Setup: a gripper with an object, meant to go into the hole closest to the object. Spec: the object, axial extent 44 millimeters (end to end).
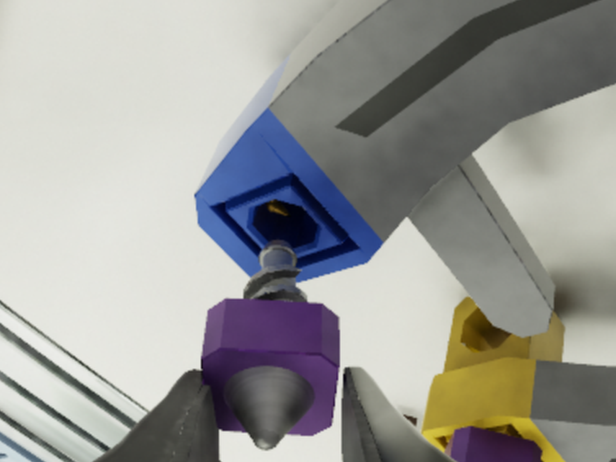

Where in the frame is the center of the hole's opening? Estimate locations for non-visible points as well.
(283, 227)

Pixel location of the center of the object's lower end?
(278, 249)

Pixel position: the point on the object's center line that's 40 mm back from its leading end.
(266, 425)

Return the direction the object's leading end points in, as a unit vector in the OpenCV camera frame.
[0.06, -0.68, 0.73]

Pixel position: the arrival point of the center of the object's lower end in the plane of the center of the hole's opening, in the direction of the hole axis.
(281, 241)

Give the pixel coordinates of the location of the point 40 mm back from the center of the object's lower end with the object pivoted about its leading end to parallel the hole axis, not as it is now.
(212, 433)

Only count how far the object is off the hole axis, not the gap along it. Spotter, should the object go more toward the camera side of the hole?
Yes

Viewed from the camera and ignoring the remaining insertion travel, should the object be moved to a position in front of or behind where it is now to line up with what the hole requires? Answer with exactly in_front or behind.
in_front

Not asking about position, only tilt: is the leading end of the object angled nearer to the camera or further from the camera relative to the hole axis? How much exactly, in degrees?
Further, 9°

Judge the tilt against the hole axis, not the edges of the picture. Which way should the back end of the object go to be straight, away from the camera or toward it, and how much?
Away from the camera, 9 degrees.

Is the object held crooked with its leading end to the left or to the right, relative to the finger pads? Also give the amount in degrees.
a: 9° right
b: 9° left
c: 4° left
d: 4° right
d
